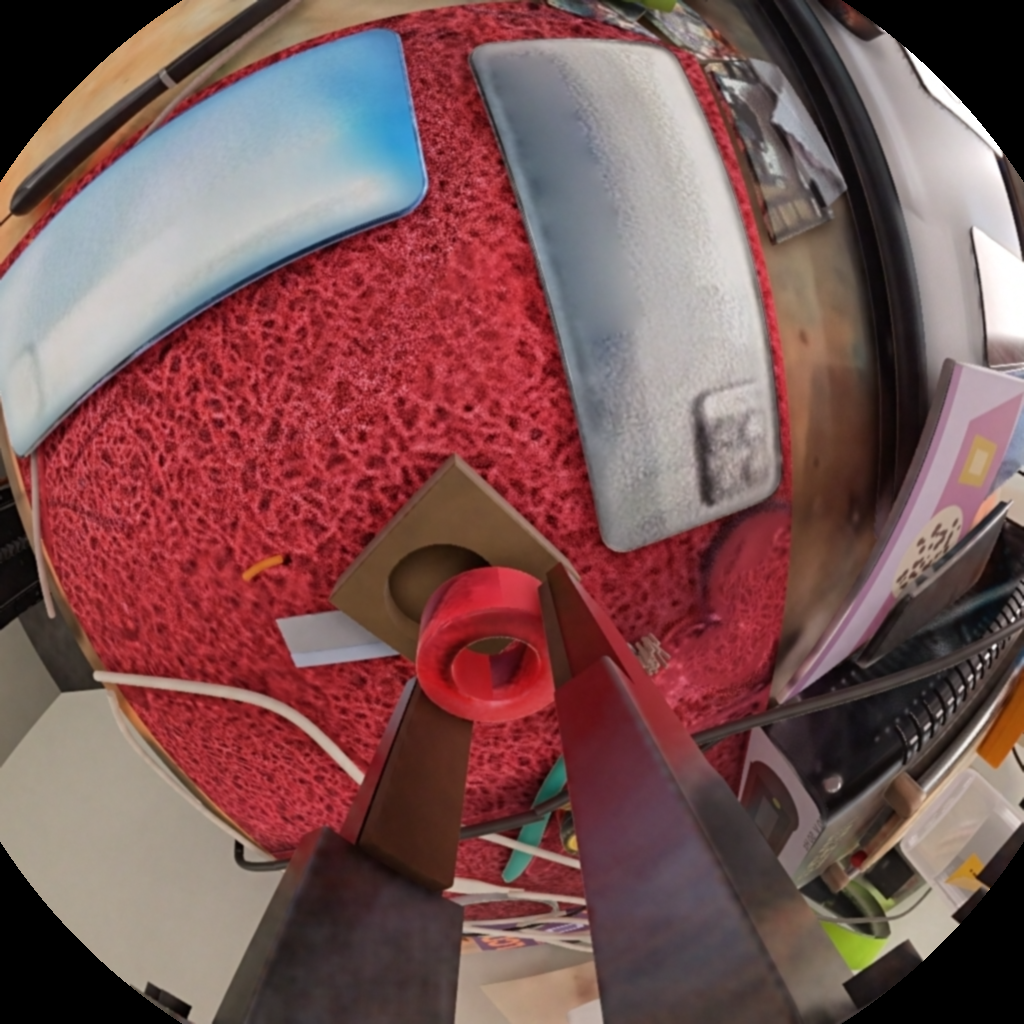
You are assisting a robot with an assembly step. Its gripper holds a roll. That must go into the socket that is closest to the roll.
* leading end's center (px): [491, 626]
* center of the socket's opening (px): [443, 599]
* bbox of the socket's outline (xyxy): [384, 543, 502, 647]
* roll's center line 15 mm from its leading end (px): [496, 672]
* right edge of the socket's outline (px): [502, 593]
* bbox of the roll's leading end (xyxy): [421, 565, 560, 675]
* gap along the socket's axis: 20.0 mm
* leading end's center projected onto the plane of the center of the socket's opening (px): [483, 584]
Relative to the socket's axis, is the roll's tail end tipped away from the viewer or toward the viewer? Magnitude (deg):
away, 4 degrees
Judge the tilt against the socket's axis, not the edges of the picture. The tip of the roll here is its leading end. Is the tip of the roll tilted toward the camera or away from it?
toward
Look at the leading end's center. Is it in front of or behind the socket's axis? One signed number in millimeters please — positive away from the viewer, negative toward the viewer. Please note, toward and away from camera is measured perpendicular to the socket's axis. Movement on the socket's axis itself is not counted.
-3.1
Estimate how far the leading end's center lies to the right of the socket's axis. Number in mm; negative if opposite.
10.8
